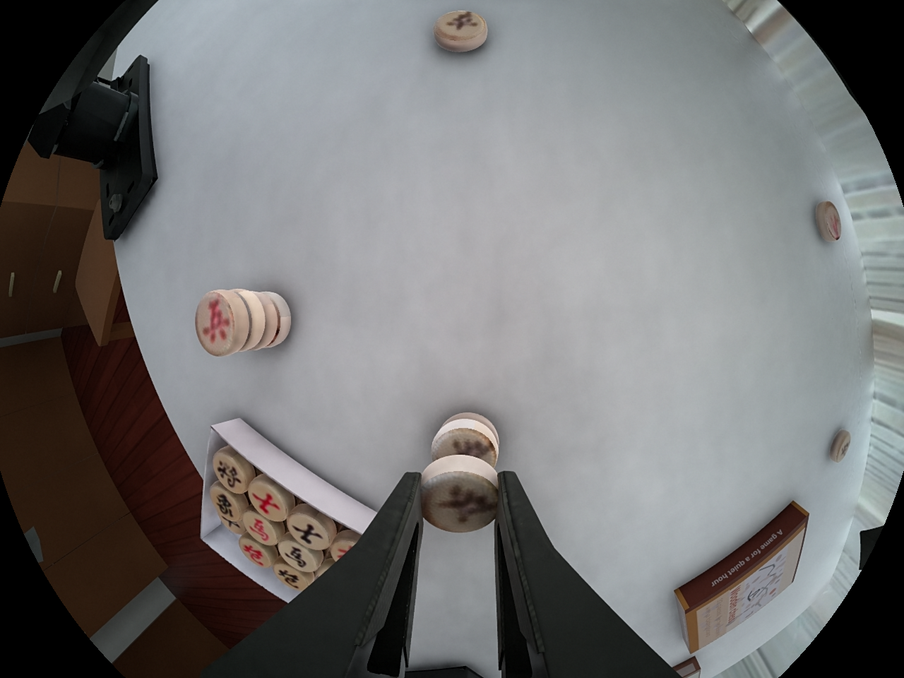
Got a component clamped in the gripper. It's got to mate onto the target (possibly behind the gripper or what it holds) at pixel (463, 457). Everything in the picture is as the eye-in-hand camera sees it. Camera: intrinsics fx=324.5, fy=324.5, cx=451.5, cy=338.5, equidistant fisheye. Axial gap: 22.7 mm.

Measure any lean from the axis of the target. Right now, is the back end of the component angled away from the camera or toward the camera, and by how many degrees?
Away from the camera, 3 degrees
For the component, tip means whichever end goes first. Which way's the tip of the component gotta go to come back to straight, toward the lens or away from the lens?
Away
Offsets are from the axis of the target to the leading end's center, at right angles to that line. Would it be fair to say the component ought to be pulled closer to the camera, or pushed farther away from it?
pushed
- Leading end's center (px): (459, 486)
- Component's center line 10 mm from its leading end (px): (459, 505)
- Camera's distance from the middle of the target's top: 12.8 cm
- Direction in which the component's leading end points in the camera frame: [0.05, -0.20, 0.98]
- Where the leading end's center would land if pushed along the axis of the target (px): (464, 454)
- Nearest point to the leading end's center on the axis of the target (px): (458, 490)
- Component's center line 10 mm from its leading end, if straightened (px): (457, 503)
